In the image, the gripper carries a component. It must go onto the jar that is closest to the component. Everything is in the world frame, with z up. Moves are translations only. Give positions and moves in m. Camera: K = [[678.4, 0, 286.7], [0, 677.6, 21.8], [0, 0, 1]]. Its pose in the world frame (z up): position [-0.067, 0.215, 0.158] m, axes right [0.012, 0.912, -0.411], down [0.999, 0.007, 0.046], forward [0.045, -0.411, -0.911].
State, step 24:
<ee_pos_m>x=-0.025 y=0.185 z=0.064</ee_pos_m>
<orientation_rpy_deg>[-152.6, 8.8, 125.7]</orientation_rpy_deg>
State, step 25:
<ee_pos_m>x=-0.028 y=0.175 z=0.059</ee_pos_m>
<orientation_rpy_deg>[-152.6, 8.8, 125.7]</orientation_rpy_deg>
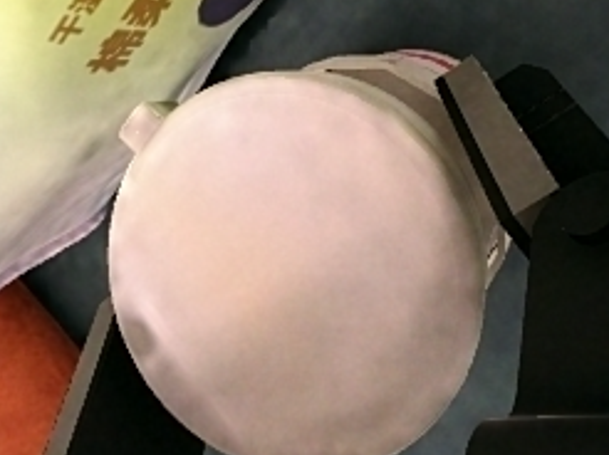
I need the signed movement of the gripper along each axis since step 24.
x=-0.003 y=-0.010 z=-0.005
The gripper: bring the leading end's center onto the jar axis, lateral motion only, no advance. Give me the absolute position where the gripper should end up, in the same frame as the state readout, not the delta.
x=-0.029 y=0.177 z=0.059
